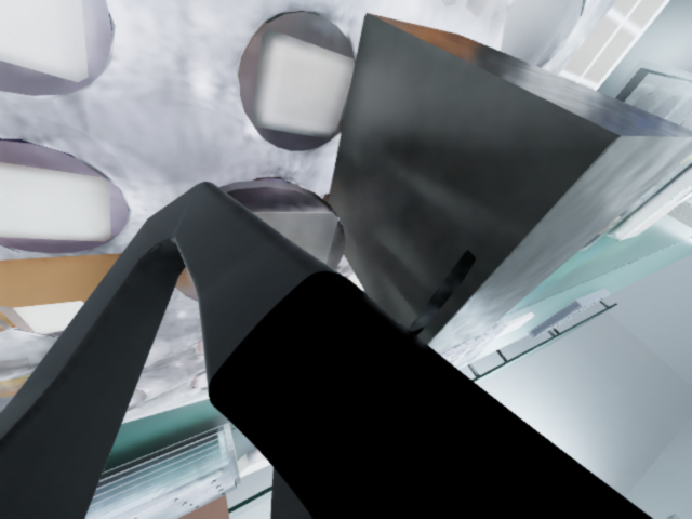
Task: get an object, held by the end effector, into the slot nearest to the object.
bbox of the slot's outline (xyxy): [405, 249, 474, 341]
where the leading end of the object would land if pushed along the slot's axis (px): (408, 237)
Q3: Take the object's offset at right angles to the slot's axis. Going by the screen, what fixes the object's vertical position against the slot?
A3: Bring it lower
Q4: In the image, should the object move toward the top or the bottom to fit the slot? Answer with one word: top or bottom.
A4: bottom
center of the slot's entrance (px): (434, 305)
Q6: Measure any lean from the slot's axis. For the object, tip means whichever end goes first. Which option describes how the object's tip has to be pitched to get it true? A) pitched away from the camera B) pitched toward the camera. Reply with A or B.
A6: A
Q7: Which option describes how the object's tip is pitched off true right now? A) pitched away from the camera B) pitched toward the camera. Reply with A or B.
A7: B
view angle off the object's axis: 68°
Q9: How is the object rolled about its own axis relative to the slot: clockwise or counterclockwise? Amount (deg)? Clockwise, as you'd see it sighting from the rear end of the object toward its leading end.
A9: 0°
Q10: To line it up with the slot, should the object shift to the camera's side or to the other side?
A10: the camera's side
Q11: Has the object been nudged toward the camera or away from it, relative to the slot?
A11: Away from it
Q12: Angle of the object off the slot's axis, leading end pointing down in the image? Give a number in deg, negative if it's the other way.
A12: 4
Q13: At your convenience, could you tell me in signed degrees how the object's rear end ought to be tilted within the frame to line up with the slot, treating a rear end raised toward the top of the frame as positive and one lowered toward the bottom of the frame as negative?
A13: -4°
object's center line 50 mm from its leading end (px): (115, 277)
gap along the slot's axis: 22.6 mm
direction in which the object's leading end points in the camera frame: [0.92, -0.12, 0.38]
